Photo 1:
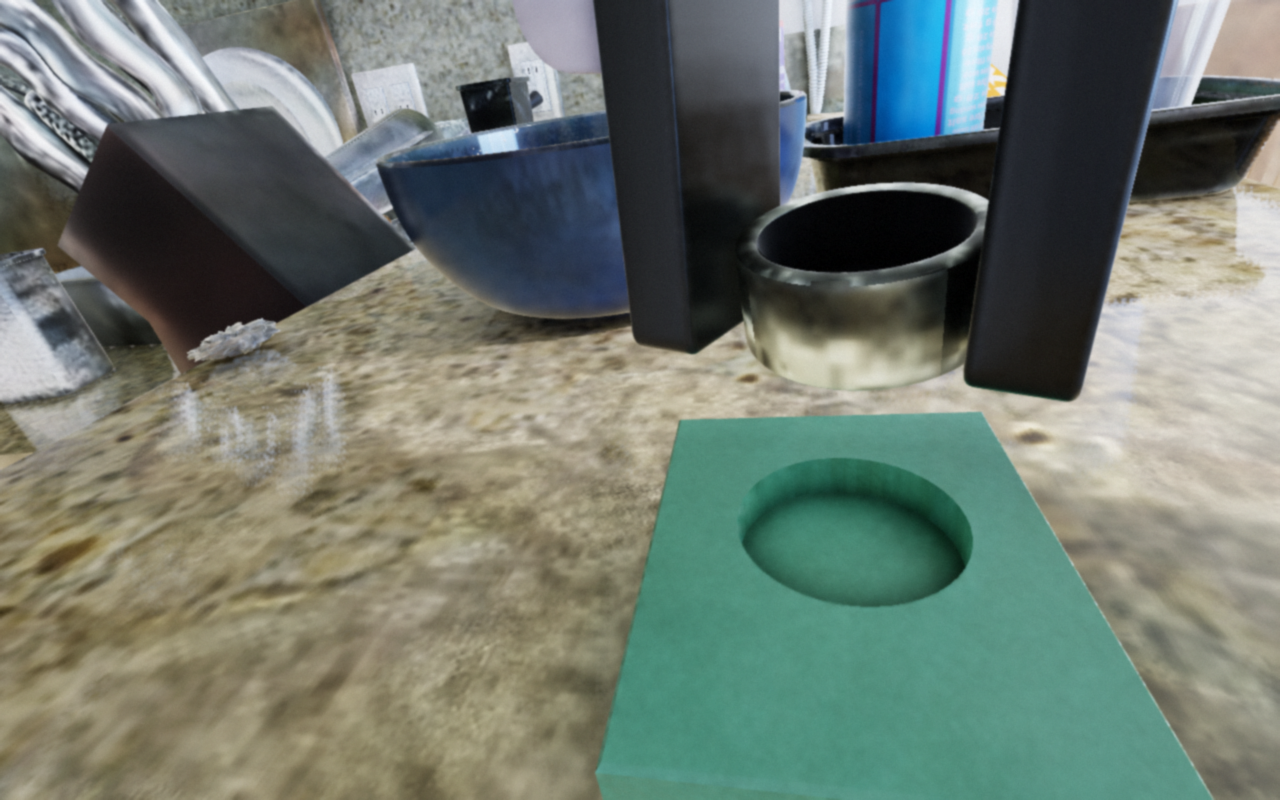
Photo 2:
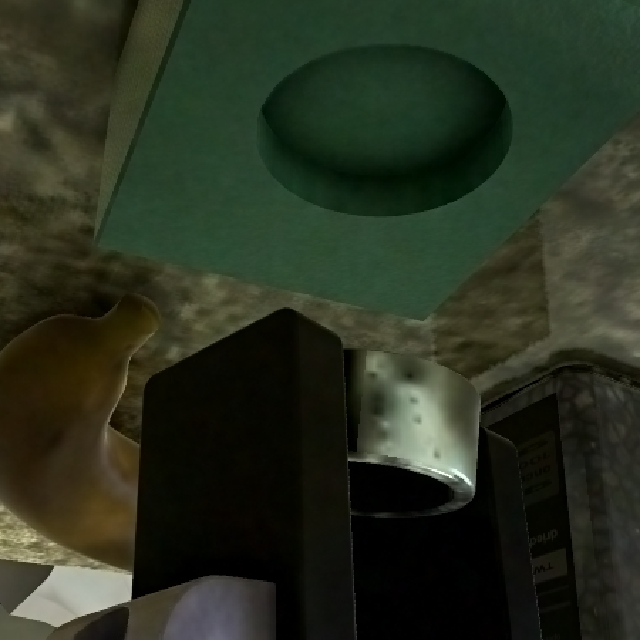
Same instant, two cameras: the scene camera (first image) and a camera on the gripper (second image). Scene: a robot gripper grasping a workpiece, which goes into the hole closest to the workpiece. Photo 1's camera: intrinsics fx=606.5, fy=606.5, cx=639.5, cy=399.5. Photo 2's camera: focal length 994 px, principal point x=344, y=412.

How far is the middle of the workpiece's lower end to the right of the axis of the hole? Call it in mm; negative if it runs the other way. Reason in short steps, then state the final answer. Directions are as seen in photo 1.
Leading end at x=861, y=325, hole at x=848, y=520
Gap along the axis ≈ 30.5 mm
Pushed straight in, it lands at x=853, y=546
Its miss has a component of 5.8 px to the right
Scale that way ≈ 8.05 px/mm
Offset = 5.8 / 8.05 = 0.7 mm
Answer: 0.7
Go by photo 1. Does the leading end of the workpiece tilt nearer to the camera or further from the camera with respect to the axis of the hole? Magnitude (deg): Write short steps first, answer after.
Leading end at x=861, y=325
10 mm back along its center line: x=860, y=235
If it were straight, that would be at x=864, y=230
The difference has a component of 3.6 px nearer to the camera
At about 2.73 px/mm, that's 3.6 / 2.73 = 1.3 mm
Its back end leans asin(1.3 / 10) = 7° that way, so its leading end points further from the camera
Answer: Further, 7 degrees
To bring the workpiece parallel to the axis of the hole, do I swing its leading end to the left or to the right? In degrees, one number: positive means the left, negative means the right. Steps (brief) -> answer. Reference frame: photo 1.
Leading end at x=861, y=325
10 mm back along its center line: x=860, y=235
If it were straight, that would be at x=864, y=230
The difference has a component of 4.5 px to the left
At about 11.06 px/mm, that's 4.5 / 11.06 = 0.4 mm
Its back end leans asin(0.4 / 10) = 2° that way, so its leading end points to the right
Answer: 2
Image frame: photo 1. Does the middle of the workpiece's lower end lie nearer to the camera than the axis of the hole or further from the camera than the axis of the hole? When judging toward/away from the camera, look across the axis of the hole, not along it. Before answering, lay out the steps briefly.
Photo 1: leading end at x=861, y=325, hole at x=848, y=520
Photo 2: leading end at x=369, y=391, hole at x=383, y=140
Let g be the gap along the axis, d the offset away from photo 1's camera, and s the offset to the right in photo 1
s ≈ 0.7 mm
In photo 1 it looks 20.2 mm out along the axis: 0.77 g + 0.64 d = 20.2
In photo 2 it looks 26.1 mm out along the axis: 0.76 g - 0.53 d + 0.36 s = 26.1
Solving: g = 30.5 mm, d = -5.1 mm
Answer: Nearer
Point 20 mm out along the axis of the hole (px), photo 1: x=852, y=391
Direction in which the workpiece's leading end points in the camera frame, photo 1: [0.21, 0.80, 0.56]
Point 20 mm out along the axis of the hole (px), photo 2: x=387, y=286
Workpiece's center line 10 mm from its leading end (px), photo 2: x=360, y=480
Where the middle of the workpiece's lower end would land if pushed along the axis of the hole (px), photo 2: x=366, y=165
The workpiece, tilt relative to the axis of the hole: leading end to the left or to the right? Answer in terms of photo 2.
Right
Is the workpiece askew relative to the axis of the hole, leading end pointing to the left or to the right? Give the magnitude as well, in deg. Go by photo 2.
Right, 6 degrees
